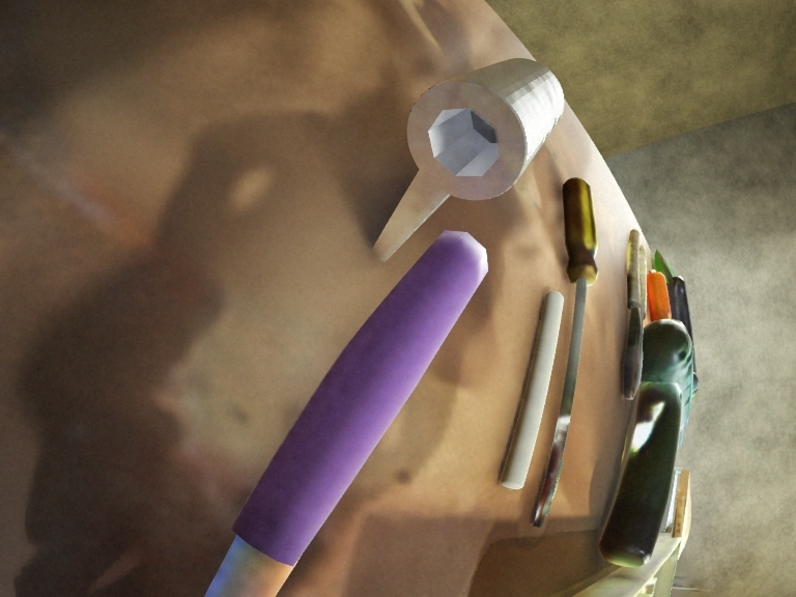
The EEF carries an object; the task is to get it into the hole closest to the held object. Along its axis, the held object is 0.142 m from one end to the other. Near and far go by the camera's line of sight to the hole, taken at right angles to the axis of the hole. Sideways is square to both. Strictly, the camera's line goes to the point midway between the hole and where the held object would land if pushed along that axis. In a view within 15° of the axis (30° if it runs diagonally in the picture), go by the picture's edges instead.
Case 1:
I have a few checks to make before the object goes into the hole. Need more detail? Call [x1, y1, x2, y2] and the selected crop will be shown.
[240, 0, 720, 480]
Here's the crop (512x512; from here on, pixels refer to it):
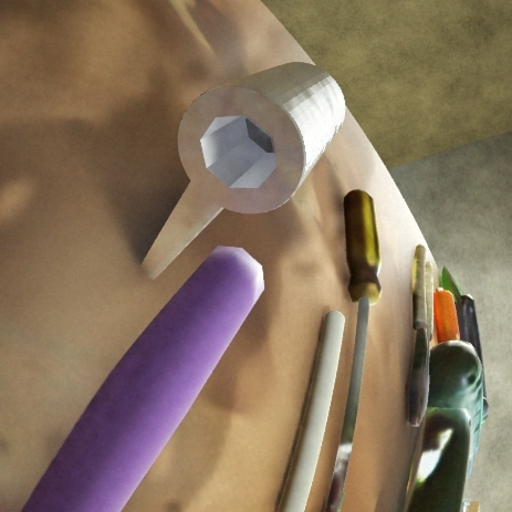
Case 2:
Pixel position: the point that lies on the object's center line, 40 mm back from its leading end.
x=113, y=436
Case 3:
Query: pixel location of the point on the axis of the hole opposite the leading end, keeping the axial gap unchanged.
x=224, y=163
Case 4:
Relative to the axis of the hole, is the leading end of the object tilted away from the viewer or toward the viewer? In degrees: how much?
0 degrees
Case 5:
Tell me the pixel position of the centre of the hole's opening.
x=237, y=152
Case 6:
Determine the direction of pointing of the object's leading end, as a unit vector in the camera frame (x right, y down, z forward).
[0.50, -0.61, 0.61]
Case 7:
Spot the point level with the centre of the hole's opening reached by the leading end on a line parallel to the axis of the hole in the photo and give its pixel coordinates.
x=245, y=258
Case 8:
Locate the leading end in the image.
x=234, y=273
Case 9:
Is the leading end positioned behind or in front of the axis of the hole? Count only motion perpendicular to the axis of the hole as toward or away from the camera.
Behind
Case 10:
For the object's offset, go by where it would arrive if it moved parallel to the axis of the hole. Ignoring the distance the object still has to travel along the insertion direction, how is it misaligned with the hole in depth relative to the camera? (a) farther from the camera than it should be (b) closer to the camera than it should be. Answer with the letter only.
a
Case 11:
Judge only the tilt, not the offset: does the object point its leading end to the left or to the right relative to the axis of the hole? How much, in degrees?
0 degrees
